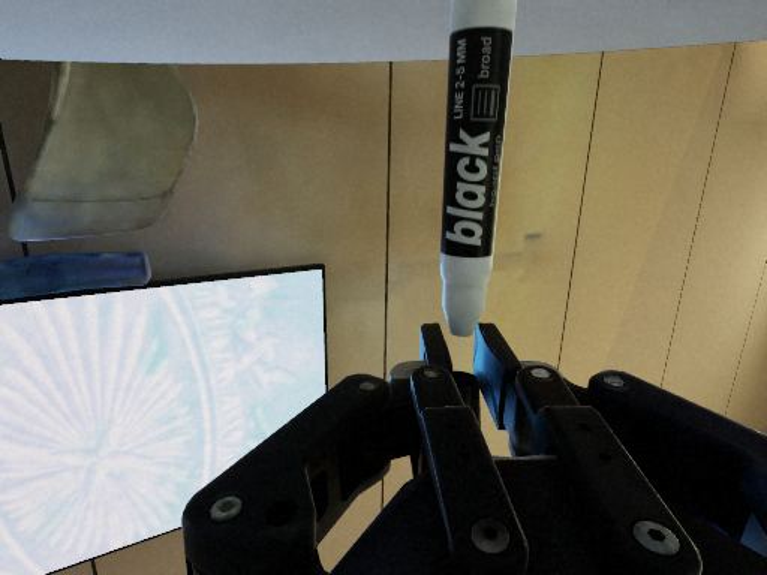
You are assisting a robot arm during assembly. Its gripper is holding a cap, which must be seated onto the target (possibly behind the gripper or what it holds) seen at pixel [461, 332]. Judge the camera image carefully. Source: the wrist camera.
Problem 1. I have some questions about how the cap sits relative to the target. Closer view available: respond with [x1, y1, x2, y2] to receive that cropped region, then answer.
[380, 290, 530, 440]
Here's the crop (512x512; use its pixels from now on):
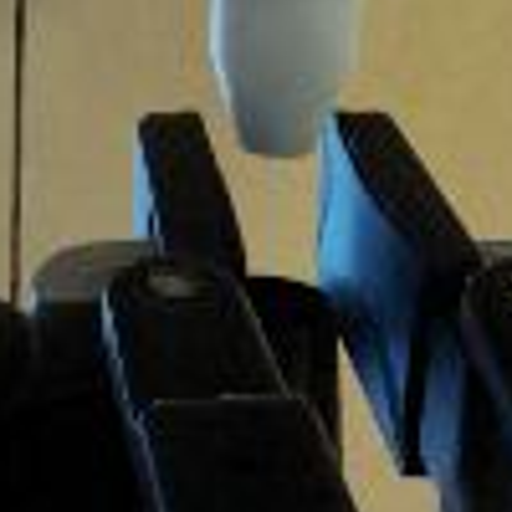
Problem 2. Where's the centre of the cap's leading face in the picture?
(265, 300)
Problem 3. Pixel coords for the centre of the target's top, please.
(276, 143)
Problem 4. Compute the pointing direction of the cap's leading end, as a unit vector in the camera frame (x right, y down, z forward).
[0.02, -0.98, -0.19]
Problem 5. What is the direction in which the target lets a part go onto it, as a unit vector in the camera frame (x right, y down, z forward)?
[0.01, -0.96, -0.28]
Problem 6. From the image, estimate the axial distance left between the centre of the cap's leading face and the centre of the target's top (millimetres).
19.1 mm
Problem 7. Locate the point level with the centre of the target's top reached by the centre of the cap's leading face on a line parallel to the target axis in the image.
(277, 134)
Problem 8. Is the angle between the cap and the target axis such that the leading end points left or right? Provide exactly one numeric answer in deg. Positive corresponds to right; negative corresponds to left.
-0.8
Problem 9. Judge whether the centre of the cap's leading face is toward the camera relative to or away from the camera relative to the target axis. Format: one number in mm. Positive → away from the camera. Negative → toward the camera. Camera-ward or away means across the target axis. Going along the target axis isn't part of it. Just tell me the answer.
2.5
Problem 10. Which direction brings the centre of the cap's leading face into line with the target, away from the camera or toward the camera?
Toward
